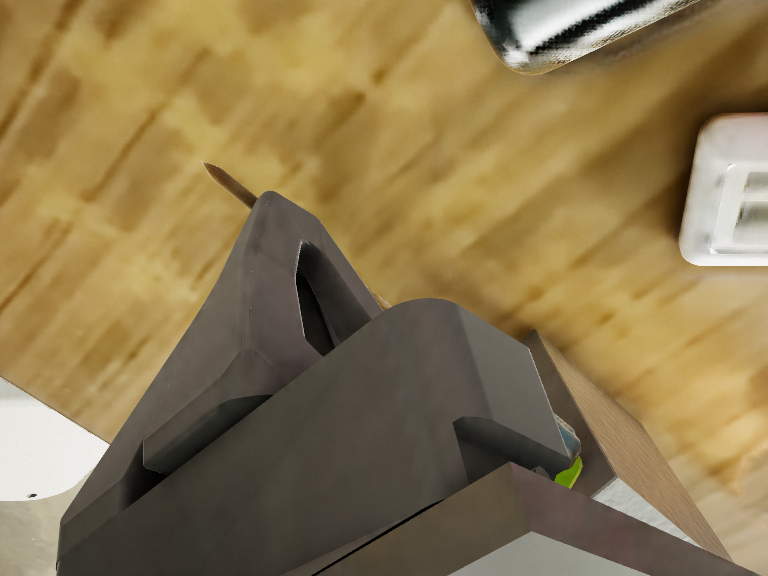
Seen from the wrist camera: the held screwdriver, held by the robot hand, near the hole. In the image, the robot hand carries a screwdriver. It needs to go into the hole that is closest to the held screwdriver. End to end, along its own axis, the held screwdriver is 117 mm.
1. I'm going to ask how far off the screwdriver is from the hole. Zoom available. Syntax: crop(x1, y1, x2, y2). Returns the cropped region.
crop(500, 390, 650, 540)
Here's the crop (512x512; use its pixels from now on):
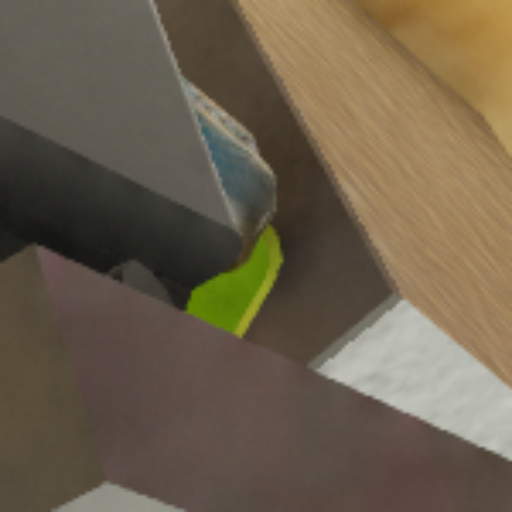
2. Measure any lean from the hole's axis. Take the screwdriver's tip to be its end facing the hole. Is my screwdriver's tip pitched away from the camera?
Yes.
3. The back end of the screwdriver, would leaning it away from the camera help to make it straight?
Yes
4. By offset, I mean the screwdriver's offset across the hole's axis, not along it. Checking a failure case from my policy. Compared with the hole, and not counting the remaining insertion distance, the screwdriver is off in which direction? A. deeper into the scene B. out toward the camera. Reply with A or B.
B
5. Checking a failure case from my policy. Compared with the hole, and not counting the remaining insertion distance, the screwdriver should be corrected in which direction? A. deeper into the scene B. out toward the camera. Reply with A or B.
A
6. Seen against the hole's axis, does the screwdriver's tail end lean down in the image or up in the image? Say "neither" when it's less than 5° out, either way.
neither
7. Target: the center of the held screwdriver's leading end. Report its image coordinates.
(224, 226)
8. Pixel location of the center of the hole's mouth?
(167, 295)
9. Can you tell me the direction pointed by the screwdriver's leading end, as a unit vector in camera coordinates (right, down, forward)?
[0.71, 0.58, 0.41]
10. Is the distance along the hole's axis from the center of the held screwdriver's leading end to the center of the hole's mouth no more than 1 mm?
Yes
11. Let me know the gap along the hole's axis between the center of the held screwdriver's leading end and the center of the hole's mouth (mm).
0.6 mm
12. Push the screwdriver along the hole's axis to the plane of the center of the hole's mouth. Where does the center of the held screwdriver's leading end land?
(229, 230)
